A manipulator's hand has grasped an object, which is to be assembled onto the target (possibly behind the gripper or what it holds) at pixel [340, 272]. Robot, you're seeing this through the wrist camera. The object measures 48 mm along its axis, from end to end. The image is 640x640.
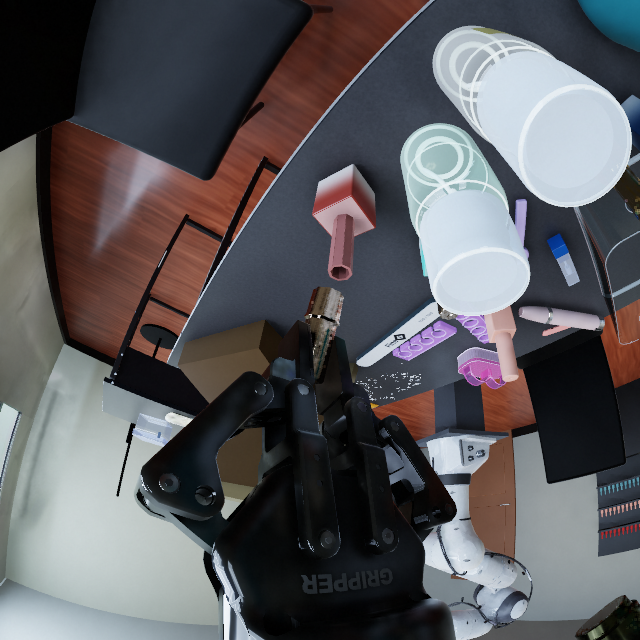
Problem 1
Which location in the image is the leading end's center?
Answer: [328, 293]
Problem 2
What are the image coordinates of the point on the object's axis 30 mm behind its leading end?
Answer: [315, 346]
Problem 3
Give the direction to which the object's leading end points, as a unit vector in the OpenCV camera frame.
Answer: [0.23, -0.92, 0.31]
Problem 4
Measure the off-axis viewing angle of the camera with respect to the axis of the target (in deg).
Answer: 48 degrees
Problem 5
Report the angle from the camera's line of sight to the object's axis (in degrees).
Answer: 67 degrees
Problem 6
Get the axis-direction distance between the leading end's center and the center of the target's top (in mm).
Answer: 9.9 mm
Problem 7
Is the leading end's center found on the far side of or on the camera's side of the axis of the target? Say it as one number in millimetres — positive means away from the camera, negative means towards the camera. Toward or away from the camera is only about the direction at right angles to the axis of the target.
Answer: +6.7
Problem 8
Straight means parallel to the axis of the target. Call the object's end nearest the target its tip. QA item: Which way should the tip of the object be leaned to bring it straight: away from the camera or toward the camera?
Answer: The tip should be leaned 14° away from the camera.
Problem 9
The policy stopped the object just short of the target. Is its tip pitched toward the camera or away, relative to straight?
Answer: Its tip is pitched toward the camera.
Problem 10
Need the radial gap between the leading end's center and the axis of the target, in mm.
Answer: 8.4 mm
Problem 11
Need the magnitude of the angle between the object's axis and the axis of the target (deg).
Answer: 16 degrees
